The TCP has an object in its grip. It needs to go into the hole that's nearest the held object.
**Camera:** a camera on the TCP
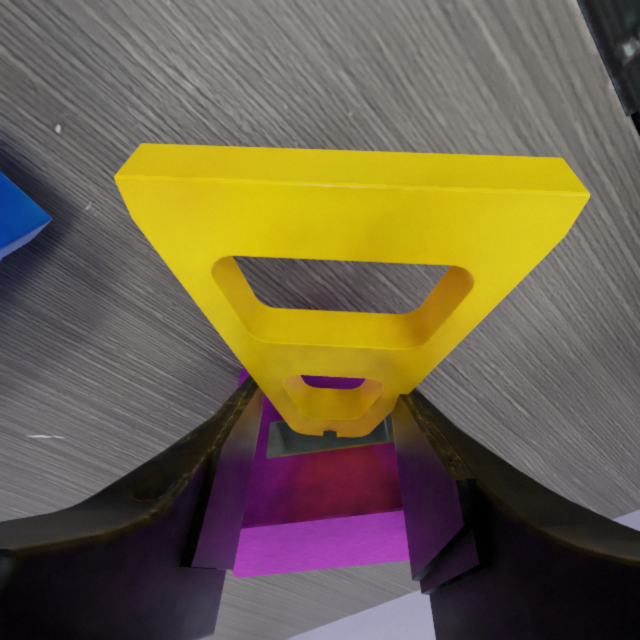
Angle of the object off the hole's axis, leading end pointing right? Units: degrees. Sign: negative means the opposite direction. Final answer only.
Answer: -8
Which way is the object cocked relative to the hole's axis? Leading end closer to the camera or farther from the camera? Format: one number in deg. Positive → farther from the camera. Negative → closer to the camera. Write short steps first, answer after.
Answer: Leading end at (330, 421)
50 mm back along its center line: (334, 362)
If it were straight, that would be at (309, 338)
The difference has a component of 24.0 px closer to the camera
At about 1.65 px/mm, that's 24.0 / 1.65 = 14.5 mm
Its tail end leans asin(14.5 / 50) = 17° that way, so its leading end points farther from the camera
=> 17
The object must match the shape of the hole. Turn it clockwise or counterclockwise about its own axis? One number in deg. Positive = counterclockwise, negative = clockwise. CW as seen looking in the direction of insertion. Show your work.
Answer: Across its leading end, its midline runs from (302, 419) to (358, 423)
Matched to the hole, that would run from (302, 422) to (358, 420)
So it's rolled about 6° clockwise
=> 6
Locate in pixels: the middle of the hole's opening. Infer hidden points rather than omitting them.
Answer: (329, 431)
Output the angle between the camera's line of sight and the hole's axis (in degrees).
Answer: 39°
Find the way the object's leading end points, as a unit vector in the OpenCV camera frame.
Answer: [-0.01, 0.64, 0.77]
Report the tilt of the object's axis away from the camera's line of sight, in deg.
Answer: 25°
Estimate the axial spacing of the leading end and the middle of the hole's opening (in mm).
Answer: 7.1 mm
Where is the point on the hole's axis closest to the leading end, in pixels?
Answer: (327, 421)
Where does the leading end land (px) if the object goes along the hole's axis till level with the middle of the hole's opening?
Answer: (332, 431)
